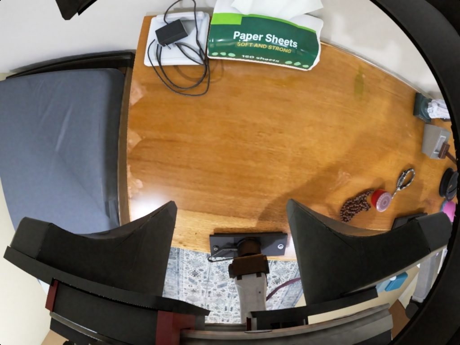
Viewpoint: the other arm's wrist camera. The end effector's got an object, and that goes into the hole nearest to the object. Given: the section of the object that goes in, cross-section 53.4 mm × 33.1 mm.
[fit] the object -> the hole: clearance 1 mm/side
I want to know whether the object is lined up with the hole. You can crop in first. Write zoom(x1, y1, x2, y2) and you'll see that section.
zoom(360, 90, 460, 190)
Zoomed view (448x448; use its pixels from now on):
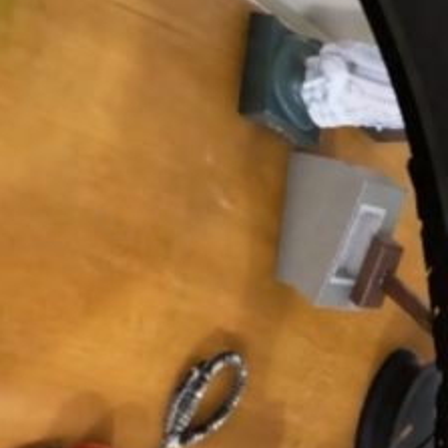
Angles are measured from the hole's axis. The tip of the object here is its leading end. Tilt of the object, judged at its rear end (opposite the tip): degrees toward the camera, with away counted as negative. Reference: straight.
4°
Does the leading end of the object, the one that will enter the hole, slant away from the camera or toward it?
away
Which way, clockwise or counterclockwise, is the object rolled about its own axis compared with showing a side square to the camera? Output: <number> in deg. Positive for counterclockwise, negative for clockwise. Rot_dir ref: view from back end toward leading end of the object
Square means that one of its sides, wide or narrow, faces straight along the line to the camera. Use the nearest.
+17
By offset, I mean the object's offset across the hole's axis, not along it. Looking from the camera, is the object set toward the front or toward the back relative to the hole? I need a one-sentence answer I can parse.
It is set toward the back.
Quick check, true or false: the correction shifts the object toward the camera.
True
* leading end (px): (371, 268)
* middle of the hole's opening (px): (358, 246)
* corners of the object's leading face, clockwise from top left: (372, 234), (394, 238), (369, 301), (347, 298)
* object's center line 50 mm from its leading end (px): (411, 305)
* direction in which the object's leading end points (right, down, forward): [0.11, -0.58, 0.81]
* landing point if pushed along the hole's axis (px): (368, 266)
